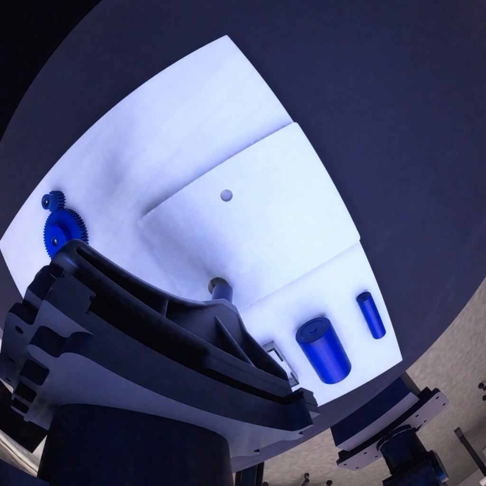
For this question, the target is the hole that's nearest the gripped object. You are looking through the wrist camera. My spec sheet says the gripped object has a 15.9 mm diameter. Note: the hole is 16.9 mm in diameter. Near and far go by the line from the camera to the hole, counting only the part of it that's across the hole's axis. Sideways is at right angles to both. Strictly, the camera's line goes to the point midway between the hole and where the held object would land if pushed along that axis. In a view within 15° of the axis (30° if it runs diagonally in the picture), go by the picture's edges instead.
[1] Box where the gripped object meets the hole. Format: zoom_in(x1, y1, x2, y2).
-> zoom_in(190, 260, 290, 360)
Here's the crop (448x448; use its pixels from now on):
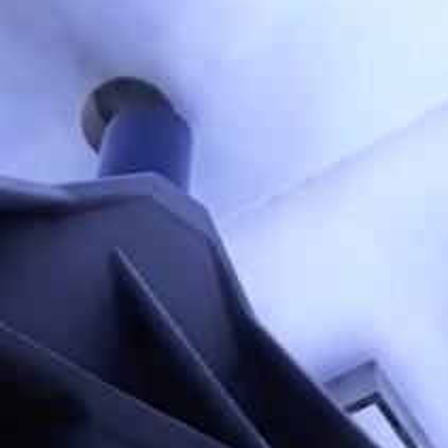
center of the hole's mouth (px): (127, 122)
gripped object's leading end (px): (149, 142)
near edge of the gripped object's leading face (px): (163, 105)
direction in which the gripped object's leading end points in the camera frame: [0.00, -0.30, 0.95]
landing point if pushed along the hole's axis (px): (151, 134)
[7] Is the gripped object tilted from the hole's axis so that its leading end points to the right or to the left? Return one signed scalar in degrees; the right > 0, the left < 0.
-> -5
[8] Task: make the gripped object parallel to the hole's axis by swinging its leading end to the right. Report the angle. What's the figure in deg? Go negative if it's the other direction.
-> 5
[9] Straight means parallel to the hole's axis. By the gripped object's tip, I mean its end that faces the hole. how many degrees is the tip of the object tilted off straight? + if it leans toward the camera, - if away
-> +6°
